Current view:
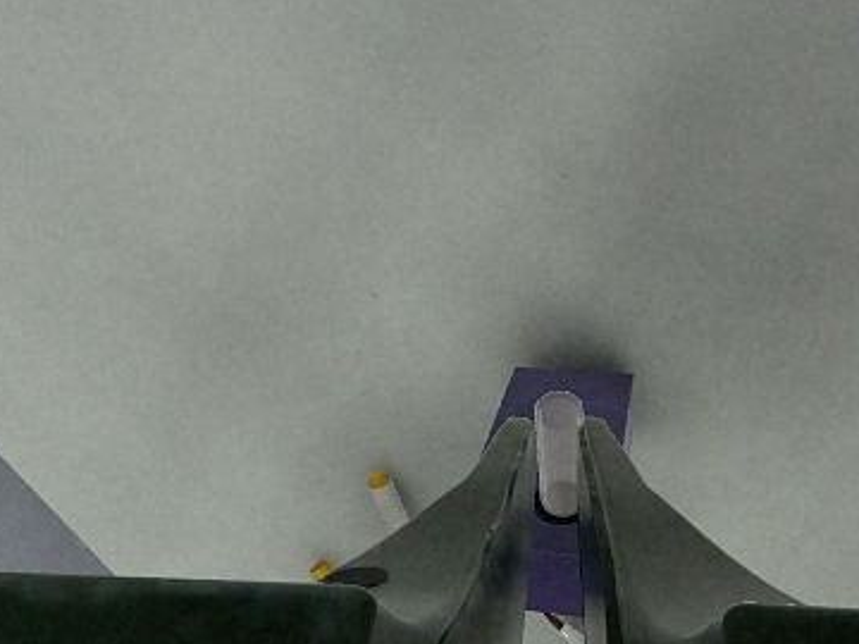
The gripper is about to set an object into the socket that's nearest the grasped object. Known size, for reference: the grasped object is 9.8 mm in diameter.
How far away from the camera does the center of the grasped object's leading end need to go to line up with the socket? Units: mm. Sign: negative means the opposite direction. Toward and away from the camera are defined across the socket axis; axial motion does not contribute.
0.0
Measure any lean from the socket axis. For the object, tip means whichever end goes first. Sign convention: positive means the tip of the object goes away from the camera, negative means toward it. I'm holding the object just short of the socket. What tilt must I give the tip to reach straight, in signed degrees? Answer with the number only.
-19
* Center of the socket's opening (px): (562, 502)
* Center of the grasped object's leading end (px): (562, 496)
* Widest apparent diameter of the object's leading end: 43 px
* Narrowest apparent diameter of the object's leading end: 39 px
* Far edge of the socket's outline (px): (561, 480)
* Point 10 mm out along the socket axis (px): (561, 468)
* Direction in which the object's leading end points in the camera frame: [0.07, 0.62, 0.78]
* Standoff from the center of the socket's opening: 1.7 mm
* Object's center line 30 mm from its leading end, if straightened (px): (556, 387)
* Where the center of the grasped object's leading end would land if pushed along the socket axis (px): (562, 502)
